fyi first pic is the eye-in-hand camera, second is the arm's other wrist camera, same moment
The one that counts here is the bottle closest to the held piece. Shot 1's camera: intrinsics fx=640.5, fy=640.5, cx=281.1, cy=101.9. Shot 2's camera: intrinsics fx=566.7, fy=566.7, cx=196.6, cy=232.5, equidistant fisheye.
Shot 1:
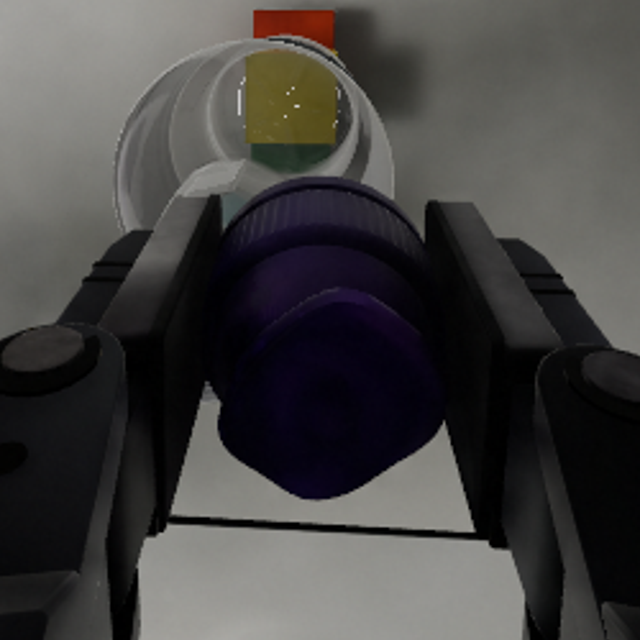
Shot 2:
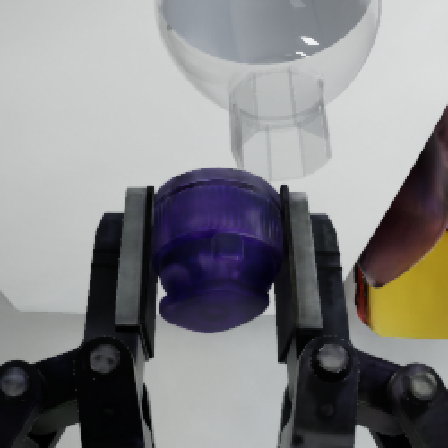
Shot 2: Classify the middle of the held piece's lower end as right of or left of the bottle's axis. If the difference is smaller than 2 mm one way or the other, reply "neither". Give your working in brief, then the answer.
Leading end at (216, 207), bottle at (282, 154)
Gap along the axis ≈ 14.0 mm
Pushed straight on, it lands at (216, 160)
Its miss has a component of 66.8 px left
Scale that way ≈ 3.89 px/mm
Offset = 66.8 / 3.89 = 17.2 mm
Answer: left
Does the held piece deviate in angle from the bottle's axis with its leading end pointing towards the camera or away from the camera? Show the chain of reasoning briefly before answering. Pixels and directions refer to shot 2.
Leading end at (216, 207)
20 mm back along its center line: (216, 280)
If it were straight, that would be at (217, 283)
The difference has a component of 3.3 px towards the camera
At about 1.61 px/mm, that's 3.3 / 1.61 = 2.0 mm
Its tail end leans asin(2.0 / 20) = 6° that way, so its leading end points away from the camera
Answer: away
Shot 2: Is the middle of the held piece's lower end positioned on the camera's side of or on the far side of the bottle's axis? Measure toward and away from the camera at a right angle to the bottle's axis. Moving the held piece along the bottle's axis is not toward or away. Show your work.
Shot 2: leading end at (216, 207), bottle at (282, 154)
Shot 1: leading end at (321, 279), bottle at (221, 259)
Let g be the gap along the axis, d the offset away from shot 2's camera, and s the offset to the right in shot 2
s ≈ -17.2 mm
In shot 2 it looks 11.5 mm out along the axis: 0.83 g + 0.55 d + 0.04 s = 11.5
In shot 1 it looks -3.0 mm out along the axis: 0.37 g - 0.82 d + 0.43 s = -3.0
Solving: g = 14.0 mm, d = 1.0 mm
Answer: far side
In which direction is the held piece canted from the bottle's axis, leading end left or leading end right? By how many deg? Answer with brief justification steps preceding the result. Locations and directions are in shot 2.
Leading end at (216, 207)
20 mm back along its center line: (216, 280)
If it were straight, that would be at (217, 283)
The difference has a component of 0.3 px right
At about 4.35 px/mm, that's 0.3 / 4.35 = 0.1 mm
Its tail end leans asin(0.1 / 20) = 0° that way
Answer: 0°
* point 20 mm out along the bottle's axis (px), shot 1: (199, 310)
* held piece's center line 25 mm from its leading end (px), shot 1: (323, 389)
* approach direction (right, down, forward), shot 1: [0.06, -0.11, 0.99]
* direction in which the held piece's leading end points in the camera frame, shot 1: [0.05, -0.21, 0.98]
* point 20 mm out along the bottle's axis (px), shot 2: (288, 224)
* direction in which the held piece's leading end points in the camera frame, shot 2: [0.01, -0.85, 0.53]
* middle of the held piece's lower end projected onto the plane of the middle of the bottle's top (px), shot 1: (320, 247)
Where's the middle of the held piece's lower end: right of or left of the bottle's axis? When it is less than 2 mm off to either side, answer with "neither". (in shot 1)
right
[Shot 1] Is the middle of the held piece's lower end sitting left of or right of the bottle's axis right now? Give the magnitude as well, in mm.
right, 16.1 mm
